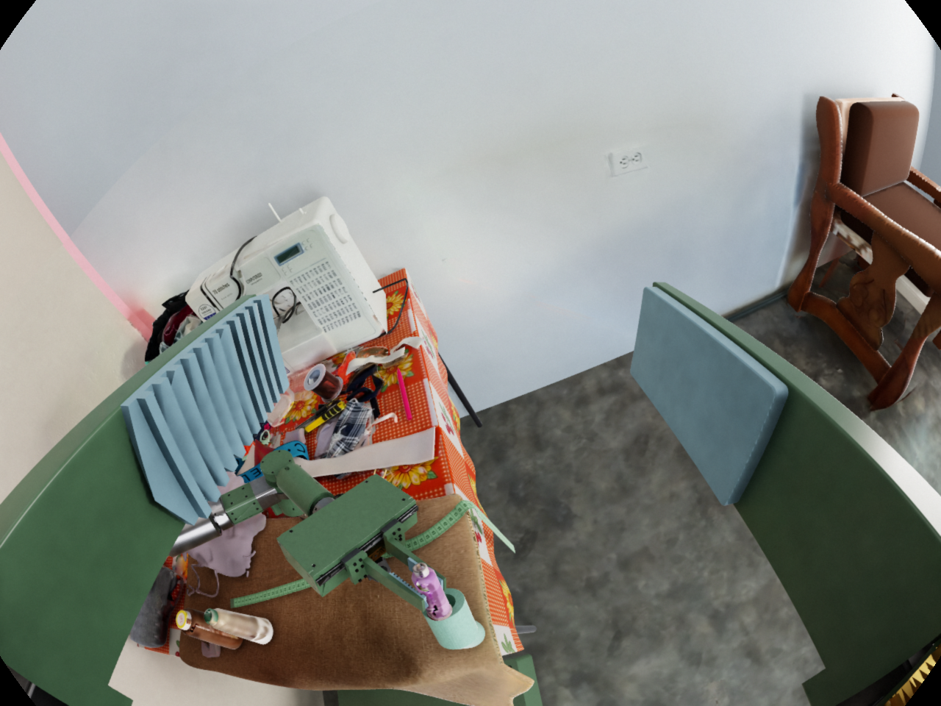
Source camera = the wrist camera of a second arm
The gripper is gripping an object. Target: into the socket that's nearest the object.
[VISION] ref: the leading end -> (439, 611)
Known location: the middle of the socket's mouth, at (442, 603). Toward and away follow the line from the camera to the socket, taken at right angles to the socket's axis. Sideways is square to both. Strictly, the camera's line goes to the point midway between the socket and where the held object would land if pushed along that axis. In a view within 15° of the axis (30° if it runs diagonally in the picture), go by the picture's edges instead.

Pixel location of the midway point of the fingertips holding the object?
(433, 594)

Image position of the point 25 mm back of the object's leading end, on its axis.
(433, 596)

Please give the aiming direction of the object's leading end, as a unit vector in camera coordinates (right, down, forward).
[0.22, 0.96, 0.19]

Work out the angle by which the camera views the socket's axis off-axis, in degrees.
47

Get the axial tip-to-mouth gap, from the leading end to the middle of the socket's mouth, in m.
0.0014

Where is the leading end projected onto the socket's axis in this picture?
(442, 602)

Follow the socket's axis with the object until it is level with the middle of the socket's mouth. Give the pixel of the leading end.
(440, 612)

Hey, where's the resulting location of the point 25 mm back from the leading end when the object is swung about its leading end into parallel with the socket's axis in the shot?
(432, 596)

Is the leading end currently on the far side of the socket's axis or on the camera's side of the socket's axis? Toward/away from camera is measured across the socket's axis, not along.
camera's side

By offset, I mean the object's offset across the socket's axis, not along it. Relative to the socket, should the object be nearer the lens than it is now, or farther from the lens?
Farther

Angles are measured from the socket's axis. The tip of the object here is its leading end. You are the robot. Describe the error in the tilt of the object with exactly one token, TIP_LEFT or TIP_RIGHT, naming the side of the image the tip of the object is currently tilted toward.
TIP_LEFT
